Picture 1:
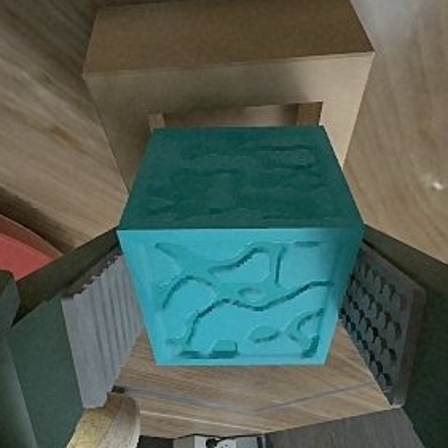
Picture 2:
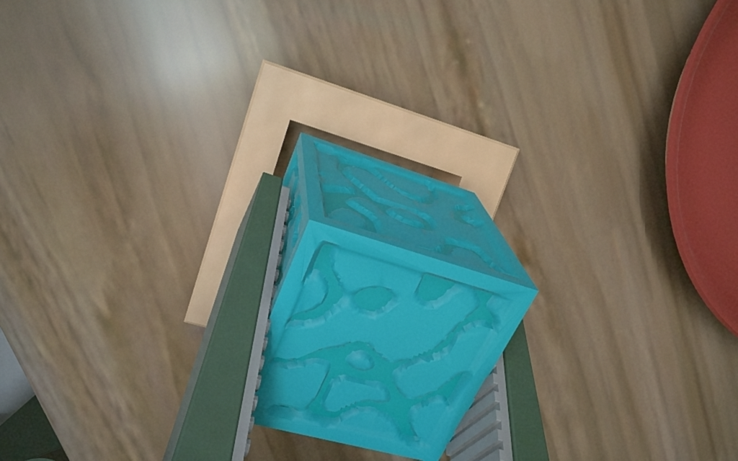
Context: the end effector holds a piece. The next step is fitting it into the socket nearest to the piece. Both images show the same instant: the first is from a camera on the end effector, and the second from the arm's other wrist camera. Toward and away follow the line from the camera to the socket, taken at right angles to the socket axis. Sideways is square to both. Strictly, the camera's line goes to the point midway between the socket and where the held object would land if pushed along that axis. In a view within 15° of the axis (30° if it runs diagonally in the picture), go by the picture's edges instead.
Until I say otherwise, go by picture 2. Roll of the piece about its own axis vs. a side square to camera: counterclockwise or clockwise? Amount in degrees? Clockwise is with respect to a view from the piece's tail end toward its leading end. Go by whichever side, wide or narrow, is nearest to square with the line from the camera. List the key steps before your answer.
Across its leading end, its midline runs from [268, 216] to [436, 268]
Square to the camera, that would run from [266, 263] to [443, 223]
So it's rolled about 33° clockwise
Final answer: clockwise, 33°
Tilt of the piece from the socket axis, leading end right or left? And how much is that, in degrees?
right, 7°
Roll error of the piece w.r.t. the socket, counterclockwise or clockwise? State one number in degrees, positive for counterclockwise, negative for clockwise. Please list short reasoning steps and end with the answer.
Across its leading end, its midline runs from [268, 216] to [436, 268]
Matched to the socket, that would run from [267, 219] to [437, 266]
So it's rolled about 2° clockwise
Final answer: -2
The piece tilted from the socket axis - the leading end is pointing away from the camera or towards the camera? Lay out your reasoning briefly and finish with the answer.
If it were straight, the piece would be seen about 16° from end-on
It's seen about 29° from end-on
Its tail end leans 29 - 16 = 13° away from the camera, so its leading end points towards the camera
Final answer: towards
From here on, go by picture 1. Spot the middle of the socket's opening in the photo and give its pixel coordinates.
[237, 176]
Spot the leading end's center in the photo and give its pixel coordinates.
[238, 200]
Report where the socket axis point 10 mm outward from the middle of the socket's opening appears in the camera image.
[239, 197]
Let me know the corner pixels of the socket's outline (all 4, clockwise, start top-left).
[146, 114], [323, 101], [301, 220], [176, 230]
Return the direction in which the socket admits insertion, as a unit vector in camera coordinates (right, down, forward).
[-0.07, -0.87, 0.50]
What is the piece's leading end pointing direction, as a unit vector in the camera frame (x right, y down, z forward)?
[0.00, -0.73, 0.68]
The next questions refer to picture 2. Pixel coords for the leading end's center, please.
[355, 243]
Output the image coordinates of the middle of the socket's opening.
[349, 234]
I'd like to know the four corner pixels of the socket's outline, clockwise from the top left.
[290, 119], [462, 176], [403, 338], [235, 293]
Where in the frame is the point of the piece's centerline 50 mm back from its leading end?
[380, 355]
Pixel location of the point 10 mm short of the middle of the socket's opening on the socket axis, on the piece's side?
[353, 243]
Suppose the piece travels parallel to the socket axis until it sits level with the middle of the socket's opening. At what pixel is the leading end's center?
[350, 234]
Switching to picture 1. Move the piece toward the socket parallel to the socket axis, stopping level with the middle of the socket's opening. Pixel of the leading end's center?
[236, 177]
